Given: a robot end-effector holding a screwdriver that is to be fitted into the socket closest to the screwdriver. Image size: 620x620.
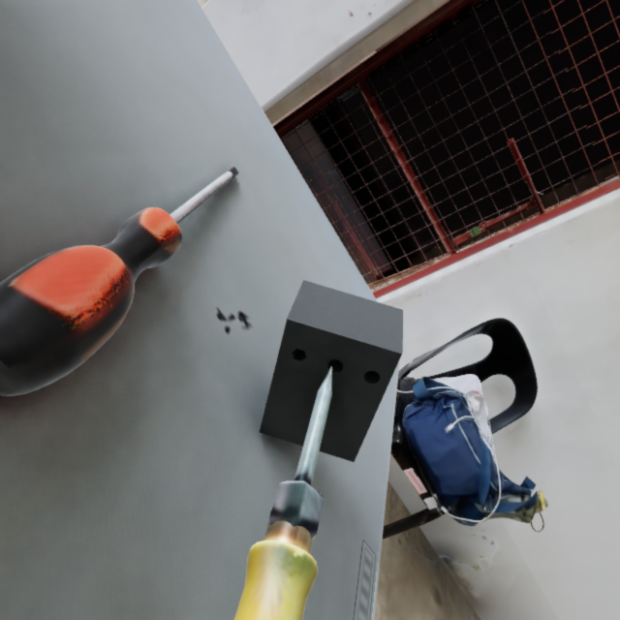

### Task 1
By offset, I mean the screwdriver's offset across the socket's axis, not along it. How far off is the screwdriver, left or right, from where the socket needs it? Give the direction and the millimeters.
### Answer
1.6 mm left
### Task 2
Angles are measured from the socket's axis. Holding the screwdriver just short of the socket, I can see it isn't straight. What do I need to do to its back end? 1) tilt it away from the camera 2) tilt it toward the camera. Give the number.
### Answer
2
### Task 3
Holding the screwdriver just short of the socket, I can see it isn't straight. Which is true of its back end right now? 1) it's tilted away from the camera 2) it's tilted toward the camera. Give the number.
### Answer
1
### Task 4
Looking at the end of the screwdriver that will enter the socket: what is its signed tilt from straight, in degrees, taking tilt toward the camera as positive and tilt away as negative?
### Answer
5.0°
